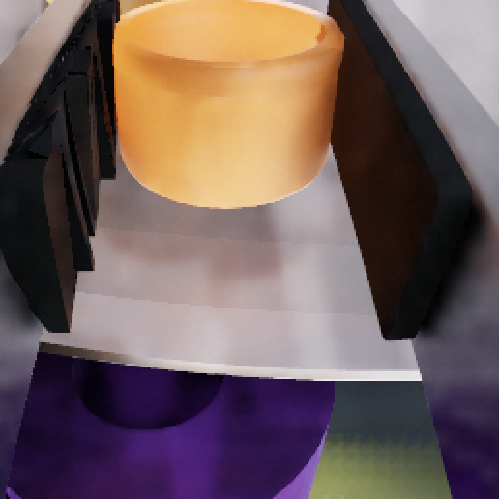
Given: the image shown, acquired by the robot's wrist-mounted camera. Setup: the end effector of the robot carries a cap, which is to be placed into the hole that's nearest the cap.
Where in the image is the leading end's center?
(224, 151)
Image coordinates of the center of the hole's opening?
(147, 366)
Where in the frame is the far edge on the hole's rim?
(147, 313)
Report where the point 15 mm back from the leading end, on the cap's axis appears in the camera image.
(225, 54)
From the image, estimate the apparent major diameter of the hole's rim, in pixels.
153 px
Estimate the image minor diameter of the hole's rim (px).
116 px
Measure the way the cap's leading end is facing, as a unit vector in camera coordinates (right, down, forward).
[-0.01, 0.89, 0.46]
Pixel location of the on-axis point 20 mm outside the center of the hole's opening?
(138, 300)
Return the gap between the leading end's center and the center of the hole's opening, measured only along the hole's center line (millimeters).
54.0 mm
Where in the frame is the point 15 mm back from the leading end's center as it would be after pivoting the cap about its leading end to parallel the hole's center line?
(225, 54)
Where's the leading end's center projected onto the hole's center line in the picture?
(121, 139)
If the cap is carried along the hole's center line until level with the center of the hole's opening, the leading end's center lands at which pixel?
(222, 382)
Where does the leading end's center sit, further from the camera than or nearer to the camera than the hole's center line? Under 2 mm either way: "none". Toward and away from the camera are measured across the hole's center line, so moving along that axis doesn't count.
Nearer
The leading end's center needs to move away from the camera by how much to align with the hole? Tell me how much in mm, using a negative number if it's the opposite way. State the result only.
5.2
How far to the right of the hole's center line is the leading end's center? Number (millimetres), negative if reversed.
15.2
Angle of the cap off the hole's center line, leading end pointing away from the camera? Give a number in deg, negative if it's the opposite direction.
1
